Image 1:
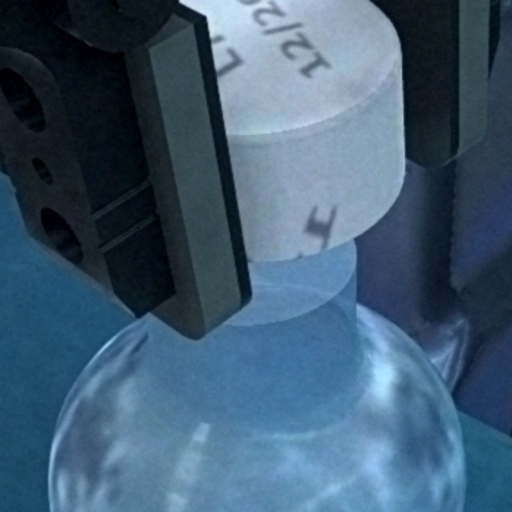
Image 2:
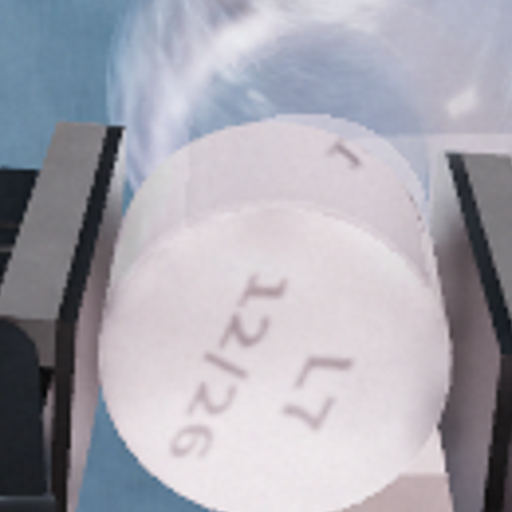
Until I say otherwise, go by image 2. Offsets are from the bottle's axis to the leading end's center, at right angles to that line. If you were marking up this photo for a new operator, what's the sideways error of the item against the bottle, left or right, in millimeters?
Left, 3.0 mm

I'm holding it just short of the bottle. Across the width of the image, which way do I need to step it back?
To the right.

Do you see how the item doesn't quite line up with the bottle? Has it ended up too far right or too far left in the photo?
It's ended up too far left.

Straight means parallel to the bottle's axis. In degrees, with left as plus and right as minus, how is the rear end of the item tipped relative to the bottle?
-4.3°

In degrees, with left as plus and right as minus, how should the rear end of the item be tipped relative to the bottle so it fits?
+4.3°
